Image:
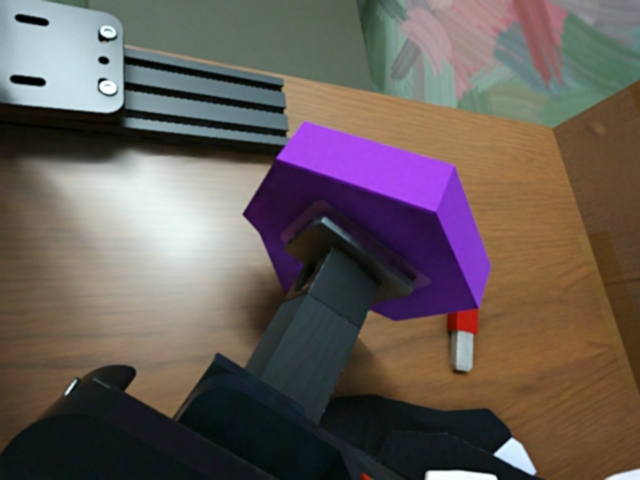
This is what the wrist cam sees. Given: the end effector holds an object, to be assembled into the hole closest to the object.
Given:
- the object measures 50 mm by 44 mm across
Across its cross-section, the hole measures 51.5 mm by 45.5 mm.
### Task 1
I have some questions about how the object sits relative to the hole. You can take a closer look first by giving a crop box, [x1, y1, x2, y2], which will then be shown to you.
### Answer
[240, 160, 490, 410]
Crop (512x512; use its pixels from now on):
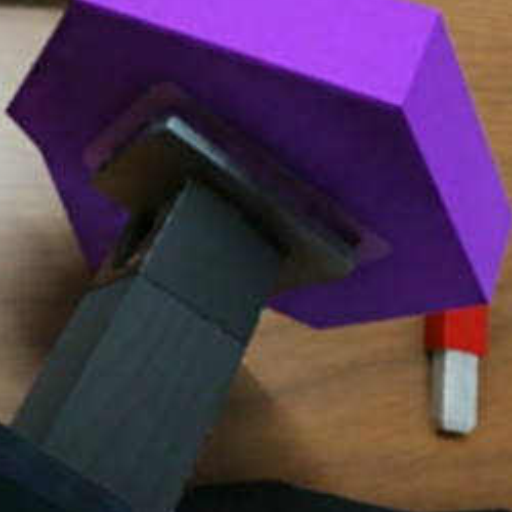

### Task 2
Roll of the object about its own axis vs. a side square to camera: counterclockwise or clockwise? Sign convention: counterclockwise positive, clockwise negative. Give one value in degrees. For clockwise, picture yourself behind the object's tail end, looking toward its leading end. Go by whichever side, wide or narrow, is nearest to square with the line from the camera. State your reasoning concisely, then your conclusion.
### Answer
Across its leading end, its midline runs from [128, 139] to [305, 267]
Square to the camera, that would run from [120, 153] to [321, 259]
So it's rolled about 18° clockwise
Answer: -18

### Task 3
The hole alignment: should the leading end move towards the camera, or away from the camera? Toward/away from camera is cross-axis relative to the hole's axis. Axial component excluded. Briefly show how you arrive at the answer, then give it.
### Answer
Leading end at [219, 205], hole at [221, 200]
Gap along the axis ≈ 3.9 mm
Pushed straight in, it lands at [226, 191]
Its miss has a component of 10.1 px towards the camera
Scale that way ≈ 2.02 px/mm
Offset = 10.1 / 2.02 = 5.0 mm
Answer: Away

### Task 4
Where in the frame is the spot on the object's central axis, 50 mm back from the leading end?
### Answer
[110, 415]

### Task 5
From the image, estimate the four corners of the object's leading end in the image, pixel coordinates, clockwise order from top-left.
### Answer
[95, 167], [171, 104], [367, 251], [255, 281]

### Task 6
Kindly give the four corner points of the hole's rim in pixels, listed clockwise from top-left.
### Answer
[97, 164], [172, 98], [369, 243], [258, 276]

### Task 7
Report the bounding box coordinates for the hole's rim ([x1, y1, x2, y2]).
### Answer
[97, 98, 369, 276]

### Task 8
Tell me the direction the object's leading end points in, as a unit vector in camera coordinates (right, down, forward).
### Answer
[0.45, -0.77, 0.46]

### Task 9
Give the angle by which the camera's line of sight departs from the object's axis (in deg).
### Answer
64 deg

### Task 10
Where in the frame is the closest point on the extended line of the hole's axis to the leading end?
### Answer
[214, 214]

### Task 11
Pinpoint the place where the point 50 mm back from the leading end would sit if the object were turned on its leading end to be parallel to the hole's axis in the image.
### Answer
[111, 415]
